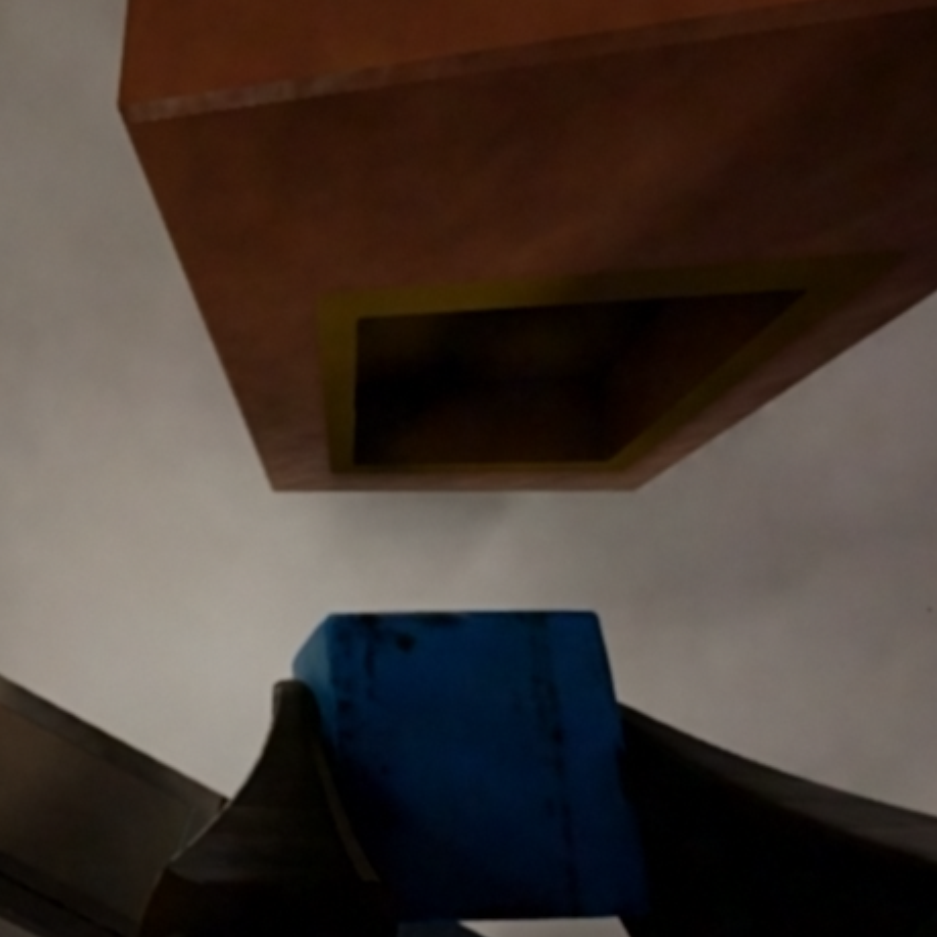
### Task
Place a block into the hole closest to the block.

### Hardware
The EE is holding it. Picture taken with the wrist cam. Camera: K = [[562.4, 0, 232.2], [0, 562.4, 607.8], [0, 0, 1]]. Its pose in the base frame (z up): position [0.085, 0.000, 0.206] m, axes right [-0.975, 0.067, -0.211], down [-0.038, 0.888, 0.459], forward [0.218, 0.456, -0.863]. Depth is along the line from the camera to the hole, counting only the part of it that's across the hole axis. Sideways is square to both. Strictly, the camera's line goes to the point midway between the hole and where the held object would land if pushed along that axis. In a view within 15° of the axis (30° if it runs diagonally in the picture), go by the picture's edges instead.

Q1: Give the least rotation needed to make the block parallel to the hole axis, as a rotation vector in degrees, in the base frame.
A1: [-7, 4, -5]

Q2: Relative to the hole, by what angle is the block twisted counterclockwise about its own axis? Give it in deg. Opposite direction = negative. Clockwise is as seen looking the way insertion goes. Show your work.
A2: Across its leading end, its midline runs from [304, 639] to [527, 635]
Matched to the hole, that would run from [303, 644] to [537, 630]
So it's rolled about 12° clockwise
Answer: -12

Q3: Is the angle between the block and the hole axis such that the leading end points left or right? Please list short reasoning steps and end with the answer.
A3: Leading end at [416, 637]
30 mm back along its center line: [431, 780]
If it were straight, that would be at [412, 777]
The difference has a component of 19.5 px right
At about 5.06 px/mm, that's 19.5 / 5.06 = 3.9 mm
Its tail end leans asin(3.9 / 30) = 7° that way, so its leading end points left
Answer: Left

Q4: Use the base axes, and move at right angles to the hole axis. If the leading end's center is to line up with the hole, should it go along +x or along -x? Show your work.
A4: Move right ≈ 15.9 mm, along [-0.99, -0.09, 0.13]
Move to the far side ≈ -25.9 mm, along [-0.16, 0.56, -0.81]
x: 15.9 × -0.99 + -25.9 × -0.16 = -11.6 mm
Answer: -x

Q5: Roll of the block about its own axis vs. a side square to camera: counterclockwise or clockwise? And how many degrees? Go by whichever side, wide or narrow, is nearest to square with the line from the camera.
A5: 20 degrees clockwise

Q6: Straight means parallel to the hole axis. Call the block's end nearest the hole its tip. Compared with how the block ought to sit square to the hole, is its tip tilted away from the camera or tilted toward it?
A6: Away from the camera

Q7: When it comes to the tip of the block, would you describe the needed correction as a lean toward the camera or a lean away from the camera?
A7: Toward

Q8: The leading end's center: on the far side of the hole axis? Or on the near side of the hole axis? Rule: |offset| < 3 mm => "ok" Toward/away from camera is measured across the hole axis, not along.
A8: Far side

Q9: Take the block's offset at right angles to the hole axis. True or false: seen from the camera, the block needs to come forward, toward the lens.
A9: True

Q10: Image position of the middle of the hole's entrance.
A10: [508, 405]

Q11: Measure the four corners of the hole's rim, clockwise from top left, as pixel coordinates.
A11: [356, 317], [813, 288], [607, 461], [352, 465]

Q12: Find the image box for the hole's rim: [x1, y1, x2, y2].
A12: [352, 288, 813, 465]

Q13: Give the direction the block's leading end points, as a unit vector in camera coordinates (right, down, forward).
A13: [-0.02, -0.97, 0.25]

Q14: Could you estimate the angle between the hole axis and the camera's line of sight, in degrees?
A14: 64

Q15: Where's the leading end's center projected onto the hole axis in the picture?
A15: [506, 628]
